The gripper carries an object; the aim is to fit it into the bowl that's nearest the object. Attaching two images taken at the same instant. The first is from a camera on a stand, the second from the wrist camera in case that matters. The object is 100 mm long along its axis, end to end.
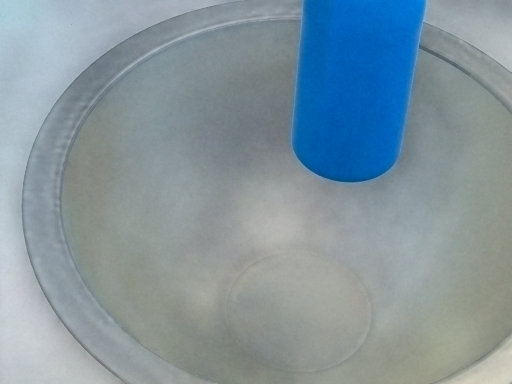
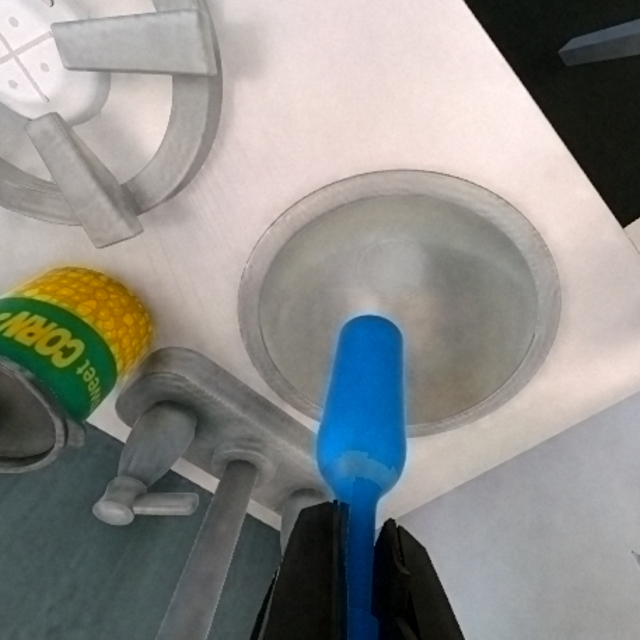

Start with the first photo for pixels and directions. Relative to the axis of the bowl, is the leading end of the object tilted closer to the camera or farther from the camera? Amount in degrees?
closer, 5°
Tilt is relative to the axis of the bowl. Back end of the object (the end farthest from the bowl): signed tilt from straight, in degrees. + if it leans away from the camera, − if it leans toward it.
5°
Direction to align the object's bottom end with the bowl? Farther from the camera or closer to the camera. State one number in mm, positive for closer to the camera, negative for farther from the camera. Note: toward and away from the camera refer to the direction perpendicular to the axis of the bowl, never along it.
10
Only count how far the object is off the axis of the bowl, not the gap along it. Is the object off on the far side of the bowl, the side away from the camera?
Yes
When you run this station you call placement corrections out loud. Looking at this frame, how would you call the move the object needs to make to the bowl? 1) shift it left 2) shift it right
1
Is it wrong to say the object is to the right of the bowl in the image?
No
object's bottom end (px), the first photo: [345, 148]
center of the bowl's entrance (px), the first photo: [309, 186]
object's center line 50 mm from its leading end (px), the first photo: [363, 7]
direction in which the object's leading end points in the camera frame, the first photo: [-0.05, 0.71, 0.70]
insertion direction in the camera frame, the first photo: [-0.04, 0.64, 0.77]
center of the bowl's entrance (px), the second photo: [397, 330]
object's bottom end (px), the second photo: [371, 337]
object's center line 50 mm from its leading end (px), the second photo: [362, 437]
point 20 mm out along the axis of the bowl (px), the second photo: [400, 358]
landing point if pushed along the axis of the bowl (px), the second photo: [371, 328]
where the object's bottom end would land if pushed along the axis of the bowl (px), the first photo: [342, 163]
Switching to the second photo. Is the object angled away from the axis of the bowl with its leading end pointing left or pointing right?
right
